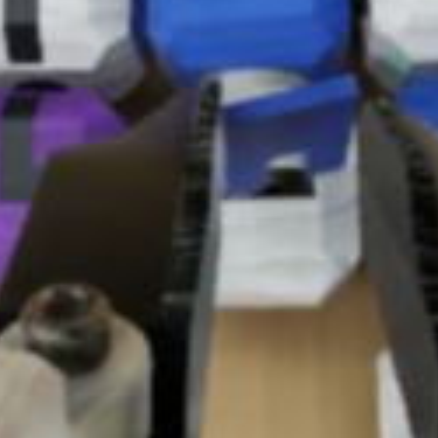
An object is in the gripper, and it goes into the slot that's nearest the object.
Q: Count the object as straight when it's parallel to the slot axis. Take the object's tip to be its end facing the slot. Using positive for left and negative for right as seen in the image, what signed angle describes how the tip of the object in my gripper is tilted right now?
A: 3°

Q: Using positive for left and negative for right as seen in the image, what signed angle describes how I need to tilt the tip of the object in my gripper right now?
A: -3°

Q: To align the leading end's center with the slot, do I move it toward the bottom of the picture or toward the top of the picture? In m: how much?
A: up, 0.0006 m

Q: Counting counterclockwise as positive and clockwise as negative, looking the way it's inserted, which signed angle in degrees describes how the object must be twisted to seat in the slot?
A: -16°

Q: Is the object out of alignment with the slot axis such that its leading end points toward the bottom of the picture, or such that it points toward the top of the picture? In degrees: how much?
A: down, 13°

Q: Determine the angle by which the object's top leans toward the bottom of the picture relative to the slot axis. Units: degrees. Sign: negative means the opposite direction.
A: -13

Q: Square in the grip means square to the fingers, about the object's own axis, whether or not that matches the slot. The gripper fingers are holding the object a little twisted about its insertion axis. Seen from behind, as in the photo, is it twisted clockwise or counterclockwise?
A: Counterclockwise

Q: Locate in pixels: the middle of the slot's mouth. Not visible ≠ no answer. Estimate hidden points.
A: [251, 182]

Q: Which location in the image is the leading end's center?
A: [282, 181]

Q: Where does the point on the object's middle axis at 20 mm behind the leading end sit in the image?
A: [289, 109]

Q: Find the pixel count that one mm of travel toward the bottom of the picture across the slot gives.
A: 7.4

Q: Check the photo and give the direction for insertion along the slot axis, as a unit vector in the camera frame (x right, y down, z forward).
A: [0.03, 0.22, 0.97]

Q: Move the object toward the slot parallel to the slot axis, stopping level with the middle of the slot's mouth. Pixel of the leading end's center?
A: [282, 186]
